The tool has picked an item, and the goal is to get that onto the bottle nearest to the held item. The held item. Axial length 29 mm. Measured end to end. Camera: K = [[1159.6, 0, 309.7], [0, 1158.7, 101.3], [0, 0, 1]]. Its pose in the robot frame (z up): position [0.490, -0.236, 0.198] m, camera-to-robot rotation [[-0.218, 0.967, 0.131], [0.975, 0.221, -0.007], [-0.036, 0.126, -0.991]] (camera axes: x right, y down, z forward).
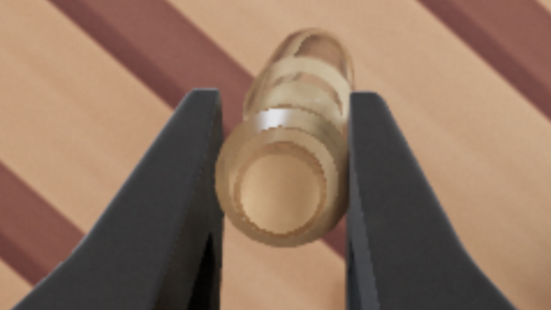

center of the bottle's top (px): [296, 128]
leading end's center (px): [287, 167]
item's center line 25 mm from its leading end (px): [280, 189]
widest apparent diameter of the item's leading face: 127 px
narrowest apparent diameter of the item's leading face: 125 px
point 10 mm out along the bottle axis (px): [291, 142]
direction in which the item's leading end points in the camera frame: [0.01, -0.02, 1.00]
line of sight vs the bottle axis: 9 degrees
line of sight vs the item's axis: 5 degrees
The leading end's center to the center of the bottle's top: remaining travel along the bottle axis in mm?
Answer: Unclear from nearly end-on: roughly 0 to 10 mm. A side view would help.
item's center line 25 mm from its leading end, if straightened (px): [272, 219]
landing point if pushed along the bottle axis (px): [289, 163]
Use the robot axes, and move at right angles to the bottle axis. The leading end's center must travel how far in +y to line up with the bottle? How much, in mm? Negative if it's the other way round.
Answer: 0
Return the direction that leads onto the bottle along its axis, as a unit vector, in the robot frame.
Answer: [0.00, 0.00, -1.00]
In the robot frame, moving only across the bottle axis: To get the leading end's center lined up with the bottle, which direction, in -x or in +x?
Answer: -x
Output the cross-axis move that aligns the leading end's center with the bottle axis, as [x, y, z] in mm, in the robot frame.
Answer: [-4.1, -0.1, 0.0]
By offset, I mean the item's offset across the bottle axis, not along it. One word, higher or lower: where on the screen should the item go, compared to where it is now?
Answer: higher
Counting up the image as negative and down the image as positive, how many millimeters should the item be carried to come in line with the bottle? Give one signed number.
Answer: -4 mm
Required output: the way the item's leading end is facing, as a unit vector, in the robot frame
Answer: [0.11, -0.01, -0.99]
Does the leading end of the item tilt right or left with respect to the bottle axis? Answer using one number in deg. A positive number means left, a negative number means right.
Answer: 2
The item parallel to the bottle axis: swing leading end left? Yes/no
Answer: no
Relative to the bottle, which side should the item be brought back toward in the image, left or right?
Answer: Right
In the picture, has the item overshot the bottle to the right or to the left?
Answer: It has overshot to the left.
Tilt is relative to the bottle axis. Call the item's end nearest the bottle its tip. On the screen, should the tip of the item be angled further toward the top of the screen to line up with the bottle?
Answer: Yes
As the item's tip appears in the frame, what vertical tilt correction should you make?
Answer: Tip tilted up
